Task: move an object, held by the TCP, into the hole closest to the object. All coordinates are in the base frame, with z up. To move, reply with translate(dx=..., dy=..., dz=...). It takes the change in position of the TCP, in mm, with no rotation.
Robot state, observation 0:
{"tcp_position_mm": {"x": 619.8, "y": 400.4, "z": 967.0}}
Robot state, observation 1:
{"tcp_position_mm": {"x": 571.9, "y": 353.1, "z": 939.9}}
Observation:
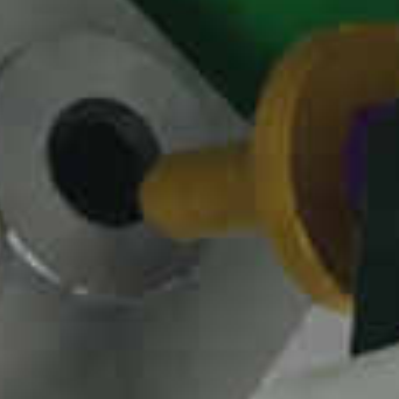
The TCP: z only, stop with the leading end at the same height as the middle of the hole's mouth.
translate(dx=0.0, dy=0.0, dz=-7.4)
